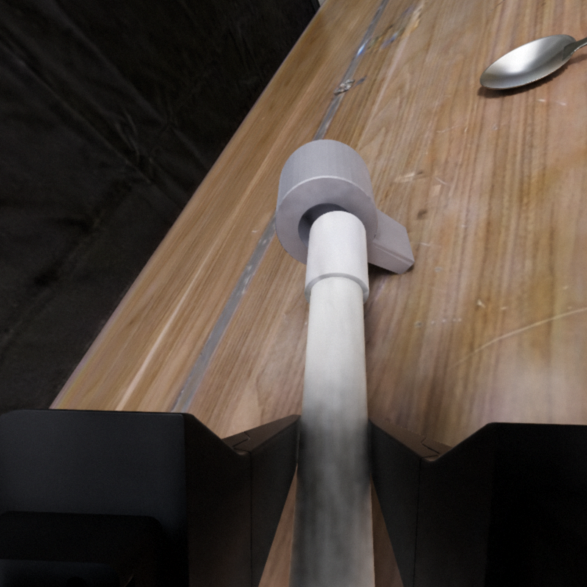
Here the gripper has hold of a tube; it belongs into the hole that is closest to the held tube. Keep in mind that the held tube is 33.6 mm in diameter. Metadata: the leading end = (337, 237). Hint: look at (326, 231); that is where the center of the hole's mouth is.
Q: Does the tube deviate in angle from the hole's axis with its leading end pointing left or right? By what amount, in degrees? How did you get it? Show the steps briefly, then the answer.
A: Leading end at (337, 237)
50 mm back along its center line: (336, 304)
If it were straight, that would be at (342, 303)
The difference has a component of 5.7 px left
At about 1.97 px/mm, that's 5.7 / 1.97 = 2.9 mm
Its back end leans asin(2.9 / 50) = 3° that way, so its leading end points right
=> right, 3°
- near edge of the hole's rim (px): (324, 203)
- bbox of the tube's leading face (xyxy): [309, 210, 365, 258]
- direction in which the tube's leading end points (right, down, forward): [0.03, -0.89, 0.45]
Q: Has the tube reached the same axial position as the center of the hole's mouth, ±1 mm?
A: no
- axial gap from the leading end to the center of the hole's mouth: 6.1 mm
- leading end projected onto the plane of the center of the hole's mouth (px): (337, 230)
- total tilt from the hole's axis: 3°
